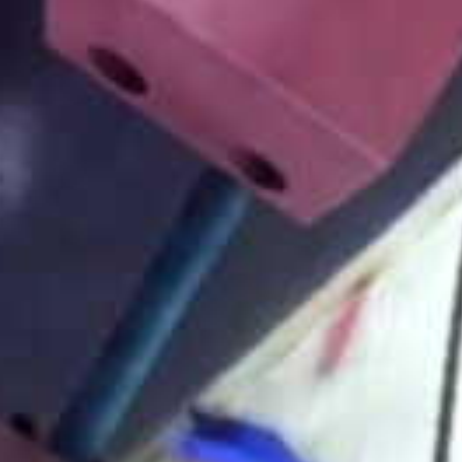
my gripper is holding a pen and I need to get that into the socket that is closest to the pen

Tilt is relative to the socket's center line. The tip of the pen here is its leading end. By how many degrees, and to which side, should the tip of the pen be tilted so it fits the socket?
4.3° to the right

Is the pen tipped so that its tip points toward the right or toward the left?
Its tip points toward the left.
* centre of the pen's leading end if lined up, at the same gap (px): [241, 188]
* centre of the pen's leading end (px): [229, 180]
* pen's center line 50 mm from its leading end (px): [103, 393]
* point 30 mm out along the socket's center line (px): [173, 285]

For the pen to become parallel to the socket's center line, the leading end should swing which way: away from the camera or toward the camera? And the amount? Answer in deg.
toward, 4.9°
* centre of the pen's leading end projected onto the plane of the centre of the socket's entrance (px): [243, 160]
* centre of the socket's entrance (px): [255, 168]
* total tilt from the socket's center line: 6.5°
